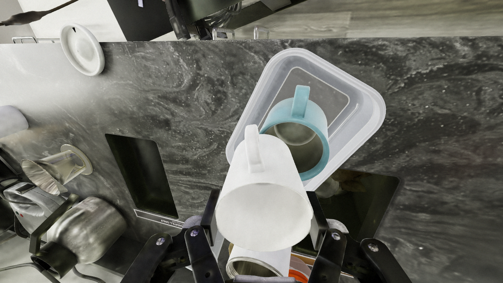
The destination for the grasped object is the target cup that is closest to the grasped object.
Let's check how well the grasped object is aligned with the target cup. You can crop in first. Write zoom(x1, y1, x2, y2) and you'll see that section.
zoom(200, 60, 370, 230)
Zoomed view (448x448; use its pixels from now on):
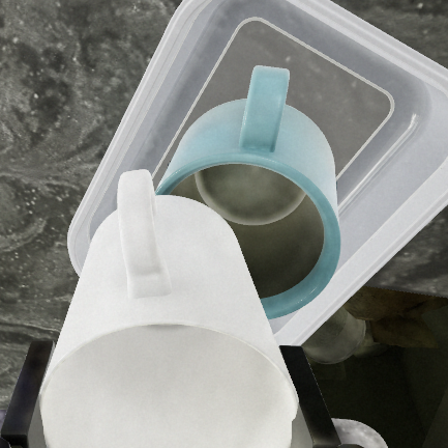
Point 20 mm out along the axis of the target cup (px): (230, 272)

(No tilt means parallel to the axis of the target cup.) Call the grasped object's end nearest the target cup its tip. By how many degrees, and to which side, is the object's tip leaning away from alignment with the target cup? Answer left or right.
13 degrees, left

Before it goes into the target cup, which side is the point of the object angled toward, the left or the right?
It's angled toward the left.
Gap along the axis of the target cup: 8.7 mm

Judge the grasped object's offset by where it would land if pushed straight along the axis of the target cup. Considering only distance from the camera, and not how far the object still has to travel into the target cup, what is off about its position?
It is too far from the camera

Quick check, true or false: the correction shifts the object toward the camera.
True
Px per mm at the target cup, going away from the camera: 2.0

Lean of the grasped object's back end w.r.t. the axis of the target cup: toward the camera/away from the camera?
Toward

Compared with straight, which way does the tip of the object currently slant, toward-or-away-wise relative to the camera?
Away from the camera
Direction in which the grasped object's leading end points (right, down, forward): [0.04, -0.45, 0.89]
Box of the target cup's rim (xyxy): [150, 162, 331, 316]
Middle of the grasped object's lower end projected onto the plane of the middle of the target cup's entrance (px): (168, 253)
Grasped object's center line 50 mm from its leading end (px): (165, 343)
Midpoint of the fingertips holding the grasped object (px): (165, 348)
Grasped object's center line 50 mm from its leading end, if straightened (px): (130, 343)
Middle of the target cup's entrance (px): (236, 245)
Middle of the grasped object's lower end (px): (164, 263)
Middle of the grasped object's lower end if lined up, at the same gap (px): (233, 256)
